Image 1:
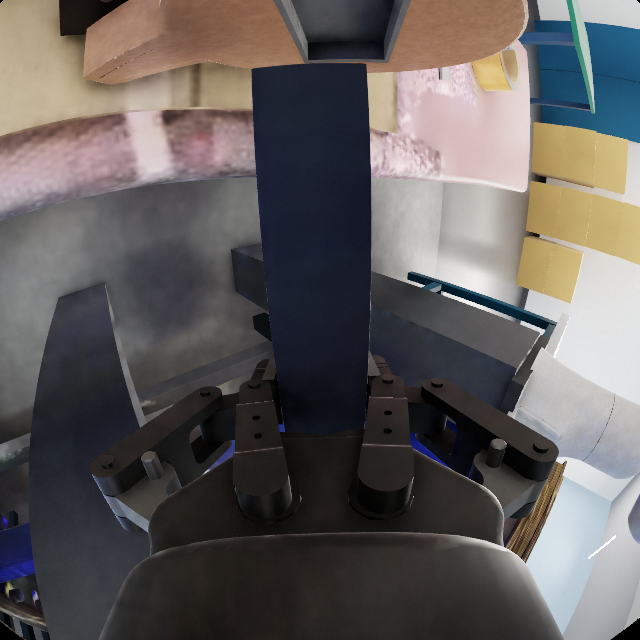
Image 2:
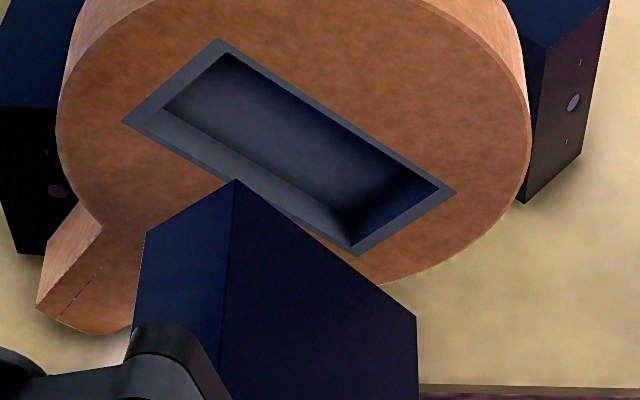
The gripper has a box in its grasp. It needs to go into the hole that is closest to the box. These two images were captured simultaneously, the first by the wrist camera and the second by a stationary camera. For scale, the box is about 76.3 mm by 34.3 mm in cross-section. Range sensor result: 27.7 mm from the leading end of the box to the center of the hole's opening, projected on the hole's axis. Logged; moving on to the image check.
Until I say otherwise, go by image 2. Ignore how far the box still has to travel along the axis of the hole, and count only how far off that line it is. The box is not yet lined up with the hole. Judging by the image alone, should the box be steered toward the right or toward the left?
Toward the right
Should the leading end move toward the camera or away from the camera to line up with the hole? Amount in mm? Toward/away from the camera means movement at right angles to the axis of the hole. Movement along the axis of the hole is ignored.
Toward, 18.7 mm
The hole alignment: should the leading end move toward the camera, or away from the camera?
Toward
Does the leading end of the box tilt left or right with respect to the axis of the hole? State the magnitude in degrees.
Right, 1°
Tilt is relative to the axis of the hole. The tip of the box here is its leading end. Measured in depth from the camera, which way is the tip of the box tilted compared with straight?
Away from the camera
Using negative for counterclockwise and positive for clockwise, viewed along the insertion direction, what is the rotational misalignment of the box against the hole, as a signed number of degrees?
+7°
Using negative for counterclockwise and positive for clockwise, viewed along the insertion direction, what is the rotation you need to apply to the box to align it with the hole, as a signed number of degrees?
-7°
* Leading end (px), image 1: (309, 95)
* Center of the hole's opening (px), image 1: (344, 26)
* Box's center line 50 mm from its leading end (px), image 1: (314, 209)
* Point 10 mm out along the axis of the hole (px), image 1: (345, 47)
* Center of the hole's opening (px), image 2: (293, 157)
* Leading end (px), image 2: (285, 275)
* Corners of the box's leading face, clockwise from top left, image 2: (144, 232), (236, 176), (417, 316), (327, 359)
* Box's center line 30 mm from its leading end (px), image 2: (281, 363)
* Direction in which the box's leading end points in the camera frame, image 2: [0.02, -0.74, 0.67]
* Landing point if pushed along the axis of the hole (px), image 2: (288, 200)
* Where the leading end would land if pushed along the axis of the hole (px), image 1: (308, 38)
